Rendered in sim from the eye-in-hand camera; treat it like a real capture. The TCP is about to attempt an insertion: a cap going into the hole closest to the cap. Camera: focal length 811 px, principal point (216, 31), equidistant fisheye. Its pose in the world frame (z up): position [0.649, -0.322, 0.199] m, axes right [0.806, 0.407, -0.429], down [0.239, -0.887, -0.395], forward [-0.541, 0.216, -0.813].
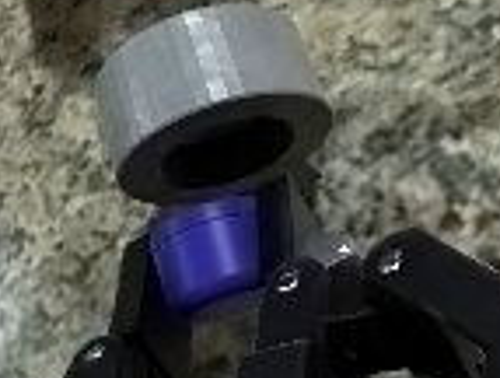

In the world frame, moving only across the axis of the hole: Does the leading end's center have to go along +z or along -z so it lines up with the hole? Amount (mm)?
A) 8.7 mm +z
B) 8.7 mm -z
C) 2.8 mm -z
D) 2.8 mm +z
A

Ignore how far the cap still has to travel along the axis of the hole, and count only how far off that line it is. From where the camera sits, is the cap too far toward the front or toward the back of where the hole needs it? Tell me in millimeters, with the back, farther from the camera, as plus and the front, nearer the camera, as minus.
+12.3 mm

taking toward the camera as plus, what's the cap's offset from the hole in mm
-12.3 mm

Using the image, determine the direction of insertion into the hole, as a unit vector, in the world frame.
[-0.71, 0.70, 0.00]

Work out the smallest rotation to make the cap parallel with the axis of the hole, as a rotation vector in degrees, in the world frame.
[0, 0, 0]
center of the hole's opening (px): (227, 155)
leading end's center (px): (210, 224)
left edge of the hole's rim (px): (159, 177)
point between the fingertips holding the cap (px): (225, 243)
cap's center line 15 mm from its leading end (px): (229, 283)
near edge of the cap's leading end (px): (202, 203)
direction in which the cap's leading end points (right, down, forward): [-0.29, -0.79, 0.53]
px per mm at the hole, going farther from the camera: 1.8
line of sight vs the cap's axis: 70 degrees
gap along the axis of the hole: 10.1 mm
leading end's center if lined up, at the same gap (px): (241, 194)
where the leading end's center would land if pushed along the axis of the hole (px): (198, 186)
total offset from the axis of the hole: 15.0 mm
